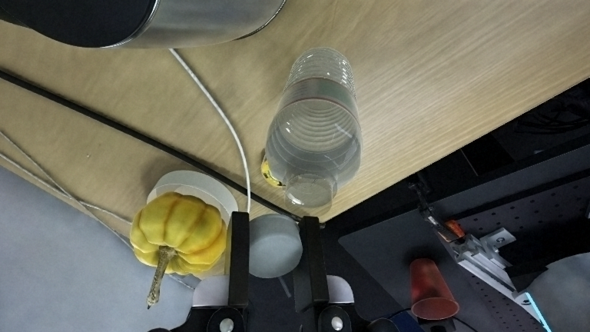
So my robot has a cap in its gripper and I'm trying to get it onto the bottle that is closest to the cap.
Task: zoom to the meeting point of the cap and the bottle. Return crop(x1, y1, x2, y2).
crop(210, 140, 380, 310)
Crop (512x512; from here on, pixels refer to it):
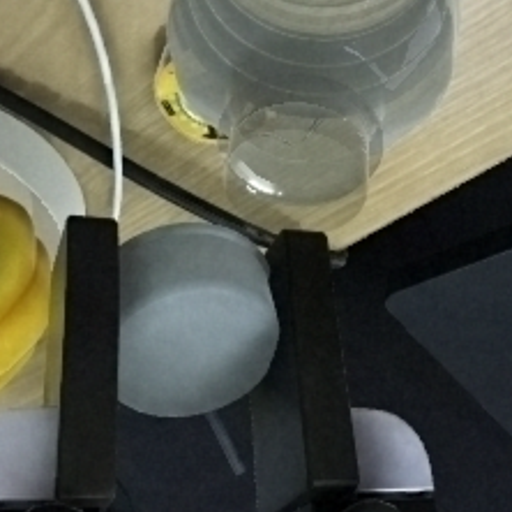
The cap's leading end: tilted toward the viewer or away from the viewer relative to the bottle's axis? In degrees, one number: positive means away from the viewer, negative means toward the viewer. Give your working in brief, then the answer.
If it were straight, the cap would be seen about 53° from end-on
It's seen about 44° from end-on
Its back end leans 53 - 44 = 9° toward the viewer, so its leading end points away from the viewer
=> 9
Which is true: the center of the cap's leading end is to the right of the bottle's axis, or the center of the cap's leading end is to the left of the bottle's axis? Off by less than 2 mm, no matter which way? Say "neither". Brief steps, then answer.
Leading end at (180,295), bottle at (298,157)
Gap along the axis ≈ 29.5 mm
Pushed straight on, it lands at (209,167)
Its miss has a component of 85.6 px to the left
Scale that way ≈ 5.48 px/mm
Offset = 85.6 / 5.48 = 15.6 mm
=> Left
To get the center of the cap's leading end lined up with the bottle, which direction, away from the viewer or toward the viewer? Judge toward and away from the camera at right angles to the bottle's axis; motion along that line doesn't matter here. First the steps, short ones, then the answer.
Leading end at (180,295), bottle at (298,157)
Gap along the axis ≈ 29.5 mm
Pushed straight on, it lands at (209,167)
Its miss has a component of 24.9 px away from the viewer
Scale that way ≈ 4.04 px/mm
Offset = 24.9 / 4.04 = 6.2 mm
=> Toward
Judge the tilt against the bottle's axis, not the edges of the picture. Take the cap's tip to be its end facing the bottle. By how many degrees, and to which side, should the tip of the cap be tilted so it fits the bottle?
17° to the right
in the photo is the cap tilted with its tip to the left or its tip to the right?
left
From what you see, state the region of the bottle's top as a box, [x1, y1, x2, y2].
[228, 102, 368, 207]
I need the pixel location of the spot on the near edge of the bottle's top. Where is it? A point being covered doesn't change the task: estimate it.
(309,102)
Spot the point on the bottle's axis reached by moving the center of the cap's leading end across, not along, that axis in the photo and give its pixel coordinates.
(284,288)
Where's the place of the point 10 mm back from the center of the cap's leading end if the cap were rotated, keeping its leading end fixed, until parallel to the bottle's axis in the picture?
(168,350)
